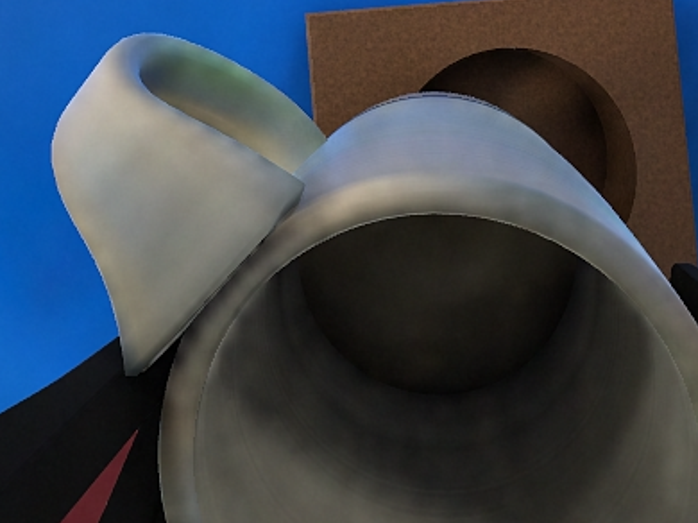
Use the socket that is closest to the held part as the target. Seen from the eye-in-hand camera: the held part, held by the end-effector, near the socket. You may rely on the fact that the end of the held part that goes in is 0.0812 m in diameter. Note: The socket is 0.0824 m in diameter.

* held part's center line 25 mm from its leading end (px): (437, 261)
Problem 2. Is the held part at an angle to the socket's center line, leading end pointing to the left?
no
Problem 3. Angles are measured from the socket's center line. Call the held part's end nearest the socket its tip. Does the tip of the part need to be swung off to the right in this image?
No.
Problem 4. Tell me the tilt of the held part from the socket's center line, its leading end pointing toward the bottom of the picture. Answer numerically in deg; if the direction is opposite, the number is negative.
0
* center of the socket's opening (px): (513, 173)
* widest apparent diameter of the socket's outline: 253 px
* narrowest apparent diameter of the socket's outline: 246 px
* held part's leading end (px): (434, 231)
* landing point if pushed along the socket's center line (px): (427, 210)
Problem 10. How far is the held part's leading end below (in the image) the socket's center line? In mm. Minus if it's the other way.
12
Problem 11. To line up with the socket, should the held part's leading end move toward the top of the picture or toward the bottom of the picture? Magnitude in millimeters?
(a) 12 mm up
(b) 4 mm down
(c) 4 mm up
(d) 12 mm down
a
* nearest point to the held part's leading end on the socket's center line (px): (532, 189)
